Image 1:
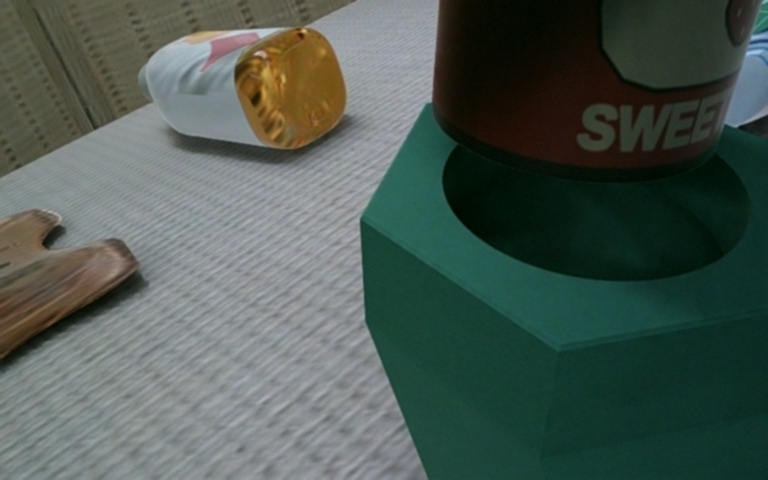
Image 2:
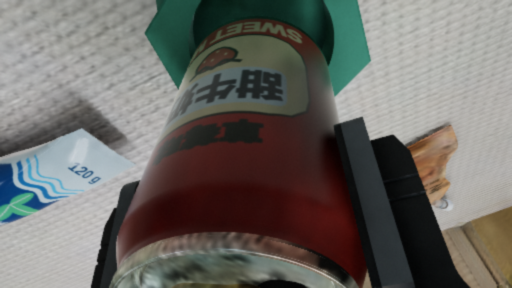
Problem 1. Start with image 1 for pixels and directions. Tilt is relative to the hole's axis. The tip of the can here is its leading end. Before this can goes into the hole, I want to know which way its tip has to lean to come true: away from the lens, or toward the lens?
Away from the lens

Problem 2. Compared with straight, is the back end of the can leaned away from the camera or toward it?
Away from the camera

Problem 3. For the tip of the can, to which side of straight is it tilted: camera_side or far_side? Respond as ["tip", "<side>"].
["tip", "camera_side"]

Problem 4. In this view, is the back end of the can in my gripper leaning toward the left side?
No

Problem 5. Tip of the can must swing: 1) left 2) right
2

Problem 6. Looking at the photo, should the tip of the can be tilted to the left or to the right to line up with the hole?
To the right.

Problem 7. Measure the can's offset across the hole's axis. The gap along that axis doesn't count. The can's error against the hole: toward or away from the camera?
Away

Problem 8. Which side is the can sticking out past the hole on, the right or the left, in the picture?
left

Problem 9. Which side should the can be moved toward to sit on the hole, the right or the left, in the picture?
right

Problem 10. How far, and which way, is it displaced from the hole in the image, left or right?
6 mm left
